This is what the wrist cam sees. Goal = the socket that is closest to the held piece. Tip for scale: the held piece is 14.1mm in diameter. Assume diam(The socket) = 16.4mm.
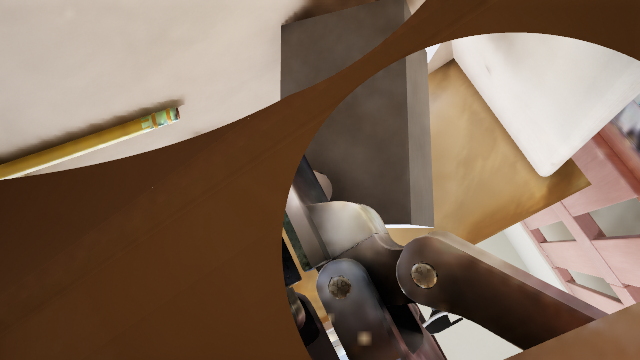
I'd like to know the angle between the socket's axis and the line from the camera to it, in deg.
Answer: 26

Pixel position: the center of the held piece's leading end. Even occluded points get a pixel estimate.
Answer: (317, 191)

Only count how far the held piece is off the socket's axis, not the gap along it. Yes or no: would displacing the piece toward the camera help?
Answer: No

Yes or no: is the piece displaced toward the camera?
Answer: Yes

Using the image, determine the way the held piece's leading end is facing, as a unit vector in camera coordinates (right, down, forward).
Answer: [0.42, 0.14, 0.90]

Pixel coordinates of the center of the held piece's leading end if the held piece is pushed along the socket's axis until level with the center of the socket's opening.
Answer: (319, 192)

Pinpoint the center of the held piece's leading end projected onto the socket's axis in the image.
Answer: (309, 189)

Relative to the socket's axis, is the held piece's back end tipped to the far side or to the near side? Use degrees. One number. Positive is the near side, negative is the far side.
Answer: -1

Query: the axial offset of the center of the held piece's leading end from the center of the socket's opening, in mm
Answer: 2.5

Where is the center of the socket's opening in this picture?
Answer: (311, 190)

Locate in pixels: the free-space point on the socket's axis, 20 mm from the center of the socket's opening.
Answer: (287, 184)

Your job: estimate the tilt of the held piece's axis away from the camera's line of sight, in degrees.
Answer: 26
